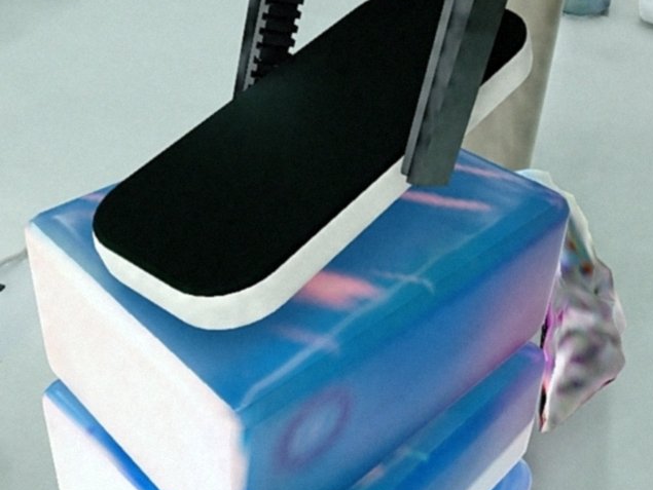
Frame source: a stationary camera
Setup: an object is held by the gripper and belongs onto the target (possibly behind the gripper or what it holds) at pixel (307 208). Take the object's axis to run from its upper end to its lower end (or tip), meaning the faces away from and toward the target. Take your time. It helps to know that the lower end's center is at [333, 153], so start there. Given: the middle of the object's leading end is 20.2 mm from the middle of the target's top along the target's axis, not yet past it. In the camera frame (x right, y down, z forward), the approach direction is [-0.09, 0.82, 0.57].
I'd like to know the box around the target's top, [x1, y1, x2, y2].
[37, 98, 558, 403]
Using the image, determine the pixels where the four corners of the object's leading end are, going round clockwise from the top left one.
[85, 262], [400, 17], [554, 56], [234, 356]
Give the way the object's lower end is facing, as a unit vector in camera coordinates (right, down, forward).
[0.18, 0.71, 0.68]
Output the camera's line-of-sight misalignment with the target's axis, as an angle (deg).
58°
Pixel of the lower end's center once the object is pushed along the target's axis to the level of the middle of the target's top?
[330, 216]
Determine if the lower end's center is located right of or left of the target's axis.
right
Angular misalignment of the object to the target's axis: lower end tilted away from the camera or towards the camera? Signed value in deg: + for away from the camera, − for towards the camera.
9
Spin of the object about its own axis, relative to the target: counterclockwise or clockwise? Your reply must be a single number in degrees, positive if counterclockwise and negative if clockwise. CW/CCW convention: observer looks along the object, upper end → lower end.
0
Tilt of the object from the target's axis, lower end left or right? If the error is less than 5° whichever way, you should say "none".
right
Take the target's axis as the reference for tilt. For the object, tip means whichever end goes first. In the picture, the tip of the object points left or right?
right
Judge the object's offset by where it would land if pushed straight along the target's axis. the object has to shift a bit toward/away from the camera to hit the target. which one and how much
away, 4 mm
